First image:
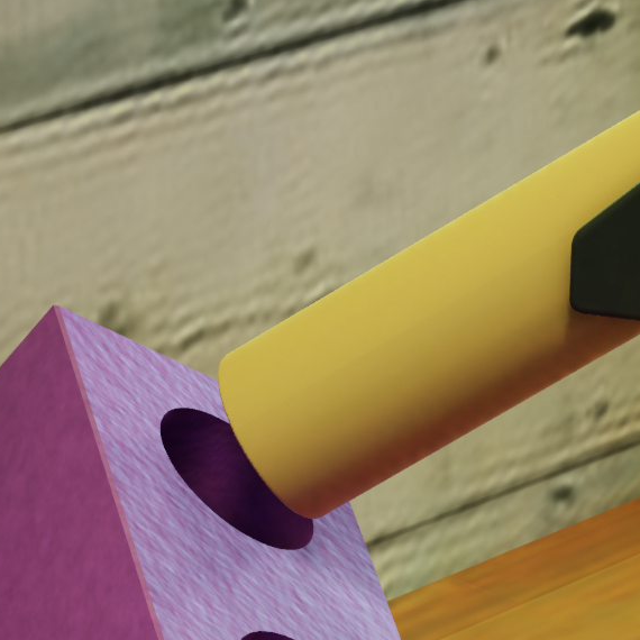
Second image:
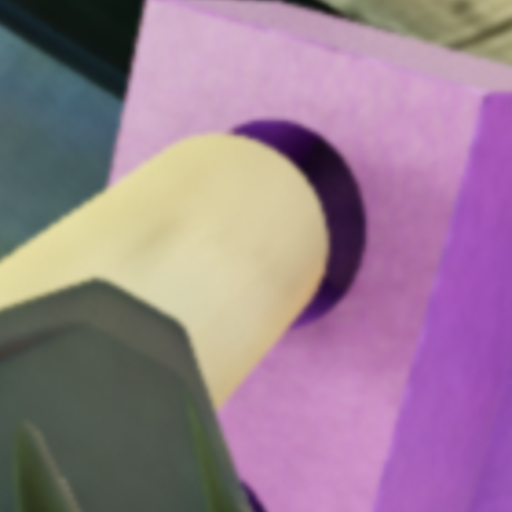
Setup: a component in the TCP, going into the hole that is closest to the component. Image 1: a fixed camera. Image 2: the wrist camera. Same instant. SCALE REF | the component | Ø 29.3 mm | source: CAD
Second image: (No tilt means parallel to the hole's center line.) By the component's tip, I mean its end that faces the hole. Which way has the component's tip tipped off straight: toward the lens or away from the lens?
Away from the lens, by 11°.
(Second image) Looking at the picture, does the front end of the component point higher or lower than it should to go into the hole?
higher
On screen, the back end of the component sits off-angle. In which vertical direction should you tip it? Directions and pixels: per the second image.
Up
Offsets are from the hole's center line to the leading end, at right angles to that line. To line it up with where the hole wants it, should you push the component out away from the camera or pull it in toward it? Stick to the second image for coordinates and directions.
Pull in
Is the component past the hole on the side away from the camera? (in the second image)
Yes
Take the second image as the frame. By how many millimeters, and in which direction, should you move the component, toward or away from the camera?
1.5 mm toward the camera
